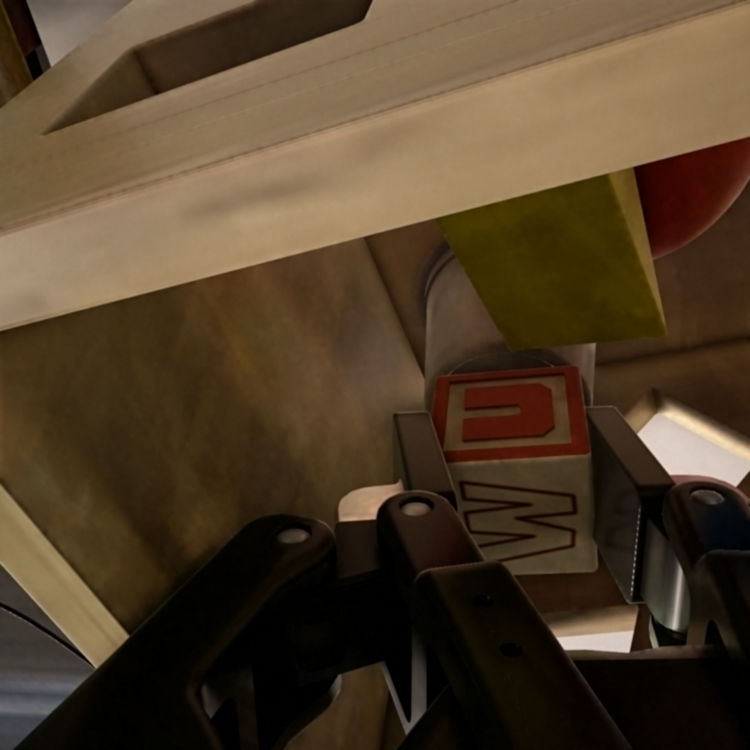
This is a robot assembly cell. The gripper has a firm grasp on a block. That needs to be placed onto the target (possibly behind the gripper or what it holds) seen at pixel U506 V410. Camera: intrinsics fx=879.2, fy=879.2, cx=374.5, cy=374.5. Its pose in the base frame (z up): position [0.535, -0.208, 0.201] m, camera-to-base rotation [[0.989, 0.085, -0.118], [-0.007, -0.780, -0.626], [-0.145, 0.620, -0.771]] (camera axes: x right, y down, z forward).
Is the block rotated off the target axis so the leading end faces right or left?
left
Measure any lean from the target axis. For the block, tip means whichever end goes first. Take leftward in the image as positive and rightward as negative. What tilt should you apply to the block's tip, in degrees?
-2°
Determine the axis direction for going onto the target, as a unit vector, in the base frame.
[0.00, 0.00, -1.00]
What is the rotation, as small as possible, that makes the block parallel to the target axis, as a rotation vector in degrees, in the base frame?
[6, -2, 0]
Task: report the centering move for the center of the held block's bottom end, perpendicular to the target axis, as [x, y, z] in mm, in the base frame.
[-1.5, -0.4, 0.0]
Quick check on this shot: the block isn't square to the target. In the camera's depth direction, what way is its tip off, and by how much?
Away from the camera, 6°
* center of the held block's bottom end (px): (512, 426)
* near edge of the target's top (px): (508, 342)
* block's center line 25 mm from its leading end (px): (514, 502)
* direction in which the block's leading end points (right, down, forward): [0.12, -0.54, 0.83]
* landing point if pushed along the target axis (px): (513, 409)
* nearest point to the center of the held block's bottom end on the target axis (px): (505, 427)
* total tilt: 6°
